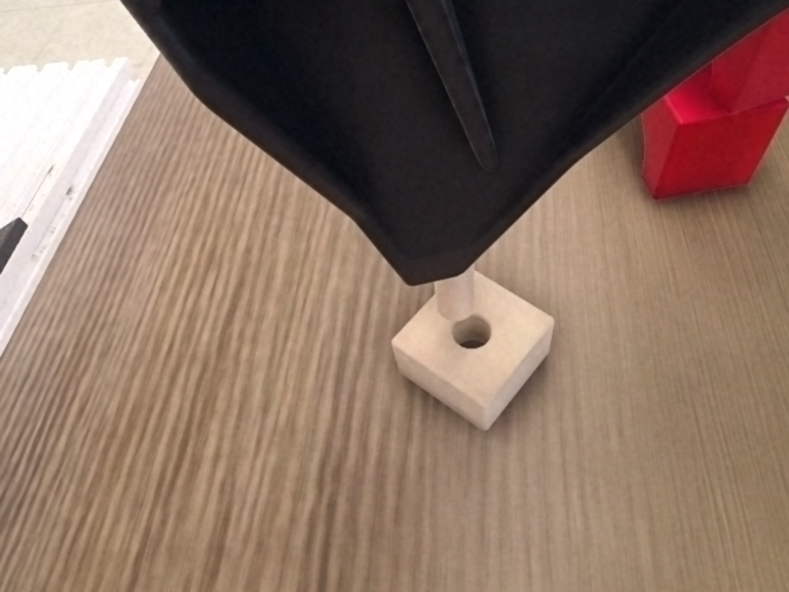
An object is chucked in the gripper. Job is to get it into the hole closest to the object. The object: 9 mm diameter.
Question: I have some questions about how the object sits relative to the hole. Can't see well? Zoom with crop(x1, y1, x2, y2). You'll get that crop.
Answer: crop(400, 260, 510, 370)
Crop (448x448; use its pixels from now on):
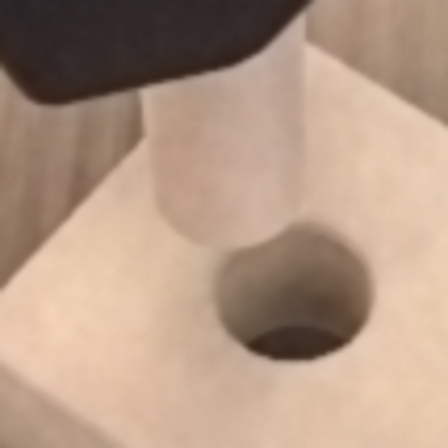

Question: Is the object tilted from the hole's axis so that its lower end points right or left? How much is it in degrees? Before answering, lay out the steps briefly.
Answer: Lower end at (229, 186)
10 mm back along its center line: (222, 86)
If it were straight, that would be at (221, 87)
The difference has a component of 1.5 px right
At about 18.39 px/mm, that's 1.5 / 18.39 = 0.1 mm
Its tail end leans asin(0.1 / 10) = 1° that way, so its lower end points left
Answer: 1 degree left

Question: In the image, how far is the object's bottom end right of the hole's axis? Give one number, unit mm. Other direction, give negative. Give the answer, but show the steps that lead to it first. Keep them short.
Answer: Lower end at (229, 186), hole at (293, 287)
Gap along the axis ≈ 7.5 mm
Pushed straight in, it lands at (235, 253)
Its miss has a component of 55.3 px left
Scale that way ≈ 16.63 px/mm
Offset = 55.3 / 16.63 = 3.3 mm
Answer: -3.3

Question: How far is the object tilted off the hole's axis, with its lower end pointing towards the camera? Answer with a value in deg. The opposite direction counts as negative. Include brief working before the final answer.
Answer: If it were straight, the object would be seen about 33° from end-on
It's seen about 33° from end-on
Its tail end leans 33 - 33 = 0°
Answer: 0

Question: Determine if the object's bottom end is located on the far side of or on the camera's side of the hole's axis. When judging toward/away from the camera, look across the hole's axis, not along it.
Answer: Far side
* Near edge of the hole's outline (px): (298, 357)
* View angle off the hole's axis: 30 degrees
